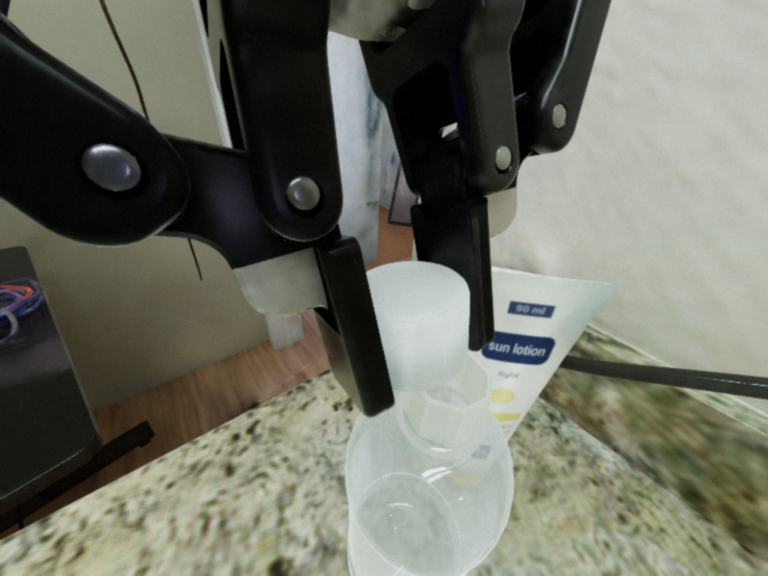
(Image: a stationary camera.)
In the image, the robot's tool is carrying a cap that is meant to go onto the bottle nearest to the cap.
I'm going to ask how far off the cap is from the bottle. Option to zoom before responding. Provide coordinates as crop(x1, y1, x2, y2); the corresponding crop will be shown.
crop(250, 170, 530, 450)
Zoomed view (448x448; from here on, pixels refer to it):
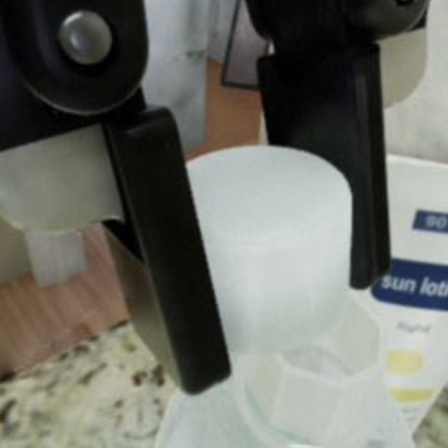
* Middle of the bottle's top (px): (321, 326)
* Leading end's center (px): (256, 283)
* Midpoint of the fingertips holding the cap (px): (263, 304)
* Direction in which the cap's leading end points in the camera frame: [0.10, 0.87, 0.49]
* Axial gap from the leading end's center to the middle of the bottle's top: 8.9 mm
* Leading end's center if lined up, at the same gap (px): (331, 290)
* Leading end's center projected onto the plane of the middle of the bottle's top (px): (251, 320)
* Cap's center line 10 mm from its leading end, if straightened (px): (263, 236)

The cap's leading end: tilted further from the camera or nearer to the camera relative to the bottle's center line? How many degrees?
2° nearer

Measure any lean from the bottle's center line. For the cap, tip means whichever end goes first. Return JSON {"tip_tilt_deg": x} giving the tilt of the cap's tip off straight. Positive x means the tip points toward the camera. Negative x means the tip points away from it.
{"tip_tilt_deg": 2}

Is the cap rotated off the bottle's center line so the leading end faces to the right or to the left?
Right

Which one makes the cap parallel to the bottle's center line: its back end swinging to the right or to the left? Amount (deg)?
9° right
